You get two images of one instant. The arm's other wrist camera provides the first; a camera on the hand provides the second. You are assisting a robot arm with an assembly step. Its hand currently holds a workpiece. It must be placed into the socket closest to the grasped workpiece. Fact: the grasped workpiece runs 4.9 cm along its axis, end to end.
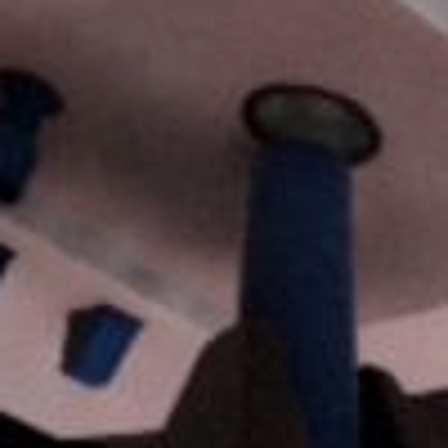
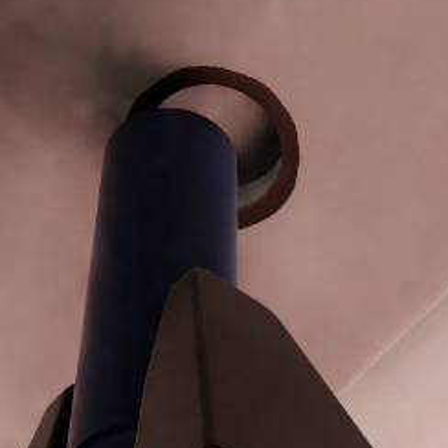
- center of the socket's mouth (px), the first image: [310, 127]
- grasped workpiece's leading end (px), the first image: [298, 171]
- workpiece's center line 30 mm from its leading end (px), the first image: [296, 346]
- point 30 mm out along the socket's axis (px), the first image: [258, 305]
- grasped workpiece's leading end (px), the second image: [170, 160]
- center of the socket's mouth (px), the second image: [212, 150]
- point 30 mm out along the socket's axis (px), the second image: [172, 263]
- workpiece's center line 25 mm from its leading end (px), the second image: [161, 305]
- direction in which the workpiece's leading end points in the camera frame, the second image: [0.06, -0.45, 0.89]
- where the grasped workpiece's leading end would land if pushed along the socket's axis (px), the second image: [177, 143]
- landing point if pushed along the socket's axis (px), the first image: [307, 142]
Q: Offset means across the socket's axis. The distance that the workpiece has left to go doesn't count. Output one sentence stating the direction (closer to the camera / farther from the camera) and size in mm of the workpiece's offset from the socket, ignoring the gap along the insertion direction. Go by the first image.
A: The workpiece is 4.4 mm farther from the camera.
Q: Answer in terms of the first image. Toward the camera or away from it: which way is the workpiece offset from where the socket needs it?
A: Away
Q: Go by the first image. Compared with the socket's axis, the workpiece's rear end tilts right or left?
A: right
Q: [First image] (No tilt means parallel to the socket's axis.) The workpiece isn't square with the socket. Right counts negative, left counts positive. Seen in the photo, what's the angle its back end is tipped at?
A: -12°
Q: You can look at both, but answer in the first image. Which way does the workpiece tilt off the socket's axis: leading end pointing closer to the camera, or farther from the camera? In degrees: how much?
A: farther, 10 degrees
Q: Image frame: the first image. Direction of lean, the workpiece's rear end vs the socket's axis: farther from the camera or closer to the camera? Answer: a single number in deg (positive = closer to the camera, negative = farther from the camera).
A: 10
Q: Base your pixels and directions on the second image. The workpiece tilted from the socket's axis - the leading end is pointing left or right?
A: left
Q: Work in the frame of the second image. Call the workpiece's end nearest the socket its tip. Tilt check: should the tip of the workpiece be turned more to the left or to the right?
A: right
